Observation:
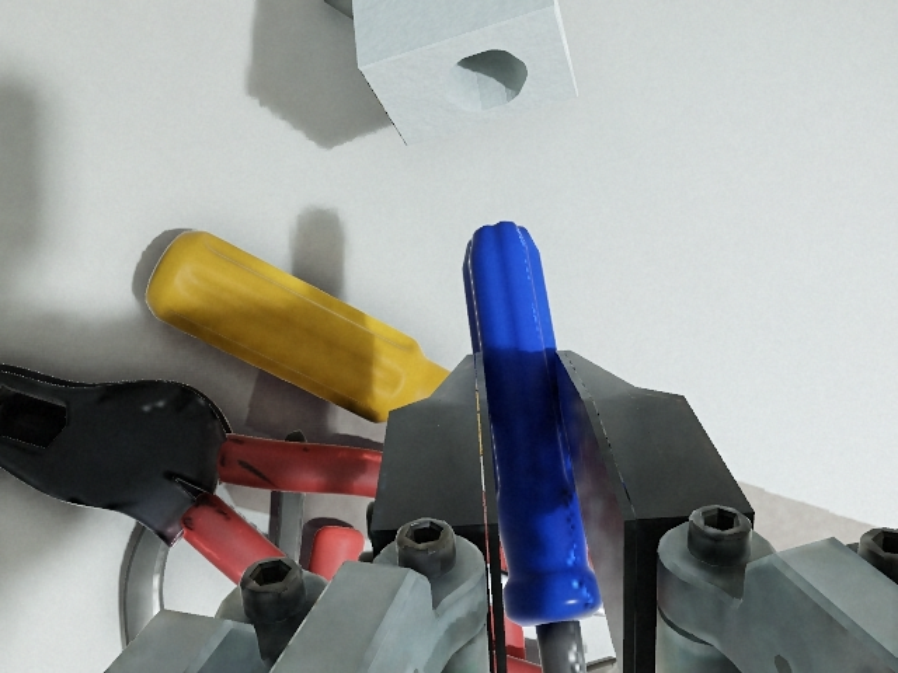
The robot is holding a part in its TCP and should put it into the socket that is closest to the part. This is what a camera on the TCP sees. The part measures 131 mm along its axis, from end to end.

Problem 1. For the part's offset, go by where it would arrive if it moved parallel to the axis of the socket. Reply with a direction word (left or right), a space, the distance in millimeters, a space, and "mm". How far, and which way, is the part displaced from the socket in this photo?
left 2.4 mm
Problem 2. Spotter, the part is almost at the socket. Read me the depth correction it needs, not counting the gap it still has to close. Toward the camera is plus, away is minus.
-2.1 mm
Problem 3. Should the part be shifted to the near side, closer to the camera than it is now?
No
